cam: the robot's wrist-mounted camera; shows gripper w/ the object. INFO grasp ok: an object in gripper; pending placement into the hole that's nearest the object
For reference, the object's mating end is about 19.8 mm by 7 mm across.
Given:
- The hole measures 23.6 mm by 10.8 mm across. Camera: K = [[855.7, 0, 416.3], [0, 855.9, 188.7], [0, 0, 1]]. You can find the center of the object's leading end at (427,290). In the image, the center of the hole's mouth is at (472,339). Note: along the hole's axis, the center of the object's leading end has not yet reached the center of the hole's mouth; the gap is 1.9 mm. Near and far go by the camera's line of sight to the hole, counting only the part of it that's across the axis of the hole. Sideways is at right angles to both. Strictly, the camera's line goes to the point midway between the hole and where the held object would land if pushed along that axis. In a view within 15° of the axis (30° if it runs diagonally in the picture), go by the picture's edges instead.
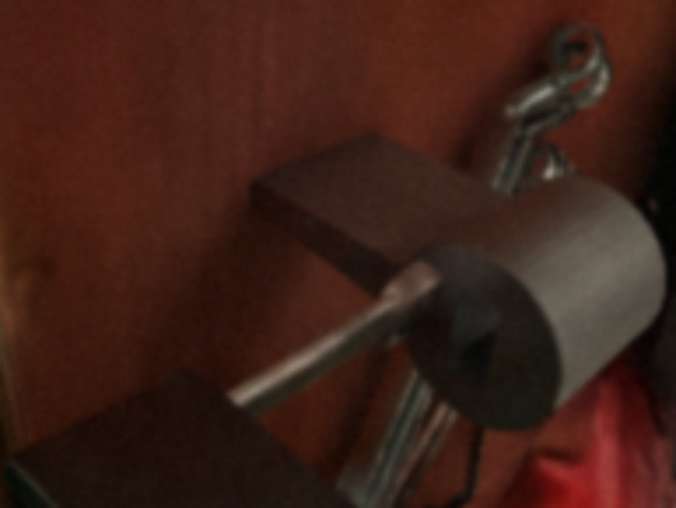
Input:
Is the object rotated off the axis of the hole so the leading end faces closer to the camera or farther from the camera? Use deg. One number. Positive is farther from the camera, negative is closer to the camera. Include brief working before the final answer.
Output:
If it were straight, the object would be seen about 49° from end-on
It's seen about 36° from end-on
Its tail end leans 49 - 36 = 13° closer to the camera, so its leading end points farther from the camera
=> 13
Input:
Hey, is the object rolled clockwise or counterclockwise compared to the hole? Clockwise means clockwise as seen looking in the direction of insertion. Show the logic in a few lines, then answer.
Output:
Across its leading end, its midline runs from (415,280) to (438,301)
Matched to the hole, that would run from (413,283) to (440,297)
So it's rolled about 16° clockwise
=> Clockwise
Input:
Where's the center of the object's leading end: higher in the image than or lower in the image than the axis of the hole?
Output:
Higher
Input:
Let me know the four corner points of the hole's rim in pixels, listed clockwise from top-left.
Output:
(461,285), (501,310), (482,392), (445,366)
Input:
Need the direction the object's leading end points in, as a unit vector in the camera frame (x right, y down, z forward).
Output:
[0.51, -0.21, 0.83]
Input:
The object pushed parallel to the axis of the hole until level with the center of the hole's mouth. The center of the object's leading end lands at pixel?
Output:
(432,287)
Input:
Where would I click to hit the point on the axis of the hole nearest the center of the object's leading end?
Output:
(466,343)
